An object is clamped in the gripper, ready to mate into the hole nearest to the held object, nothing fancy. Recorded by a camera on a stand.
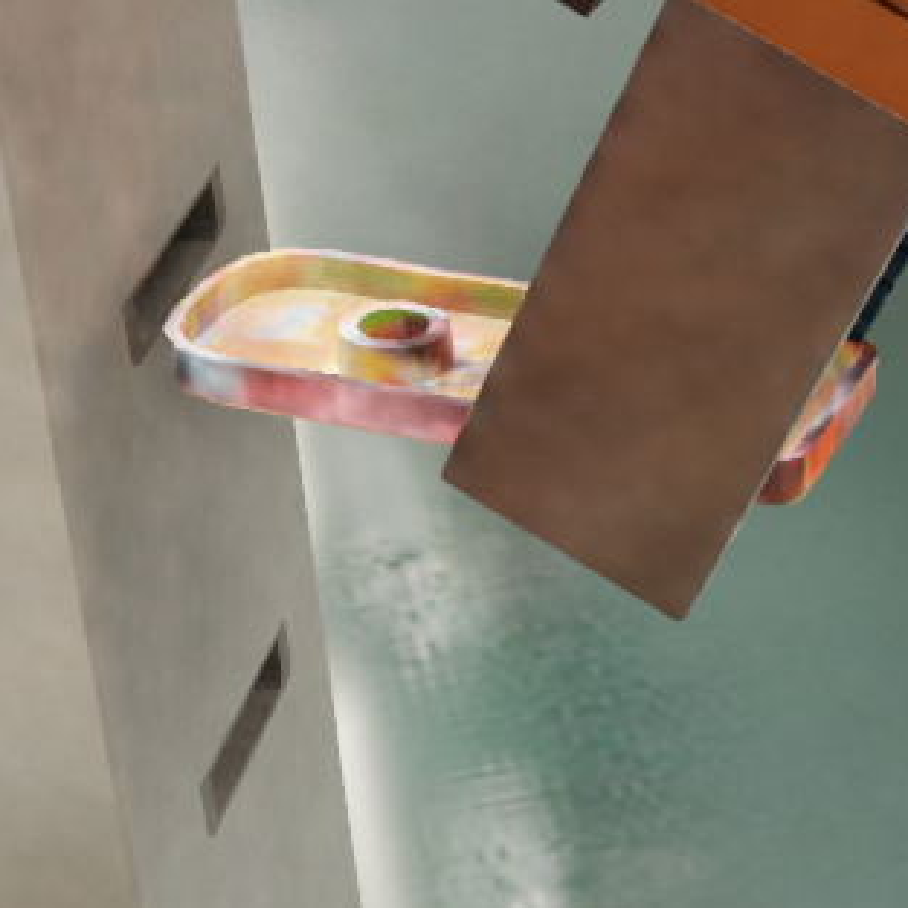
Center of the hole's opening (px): [177, 263]
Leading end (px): [195, 313]
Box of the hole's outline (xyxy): [133, 180, 218, 352]
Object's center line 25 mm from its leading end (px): [446, 357]
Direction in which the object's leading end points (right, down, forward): [-0.93, -0.16, 0.34]
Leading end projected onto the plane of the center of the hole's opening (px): [138, 312]
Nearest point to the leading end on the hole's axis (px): [233, 264]

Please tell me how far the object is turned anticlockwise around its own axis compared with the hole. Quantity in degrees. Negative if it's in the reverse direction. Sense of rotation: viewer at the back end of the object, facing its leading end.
-2

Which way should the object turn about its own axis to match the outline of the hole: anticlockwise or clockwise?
Anticlockwise

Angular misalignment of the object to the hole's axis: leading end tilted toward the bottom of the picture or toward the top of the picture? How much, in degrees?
8° up

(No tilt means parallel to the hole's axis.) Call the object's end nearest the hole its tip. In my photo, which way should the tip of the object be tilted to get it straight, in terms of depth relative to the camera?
Toward the camera

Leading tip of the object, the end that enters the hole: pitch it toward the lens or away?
Toward the lens

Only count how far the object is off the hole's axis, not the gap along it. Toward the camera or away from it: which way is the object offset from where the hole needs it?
Toward

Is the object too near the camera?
Yes

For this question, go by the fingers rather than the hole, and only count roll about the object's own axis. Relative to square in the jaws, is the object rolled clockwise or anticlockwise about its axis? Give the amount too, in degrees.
3° clockwise
